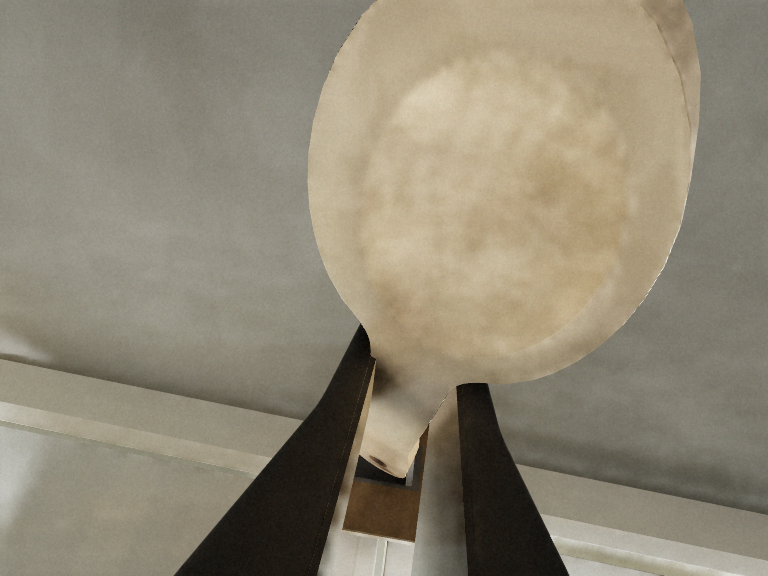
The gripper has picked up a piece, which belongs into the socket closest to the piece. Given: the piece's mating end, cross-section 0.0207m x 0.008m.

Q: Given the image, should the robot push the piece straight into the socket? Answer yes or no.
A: No. Twist the piece 21° counterclockwise, as seen from its rear end. Then guide it straight in.
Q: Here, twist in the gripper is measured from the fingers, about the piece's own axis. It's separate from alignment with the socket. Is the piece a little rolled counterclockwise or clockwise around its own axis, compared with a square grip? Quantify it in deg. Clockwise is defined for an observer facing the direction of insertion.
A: 20° clockwise
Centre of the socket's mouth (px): (380, 461)
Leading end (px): (381, 456)
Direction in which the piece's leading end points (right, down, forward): [-0.07, 0.56, 0.83]
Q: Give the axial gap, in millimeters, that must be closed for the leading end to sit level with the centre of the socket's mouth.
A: Unclear when looking along the axis: about 3 to 21 mm. A side view would help.
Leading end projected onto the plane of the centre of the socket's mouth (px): (380, 462)
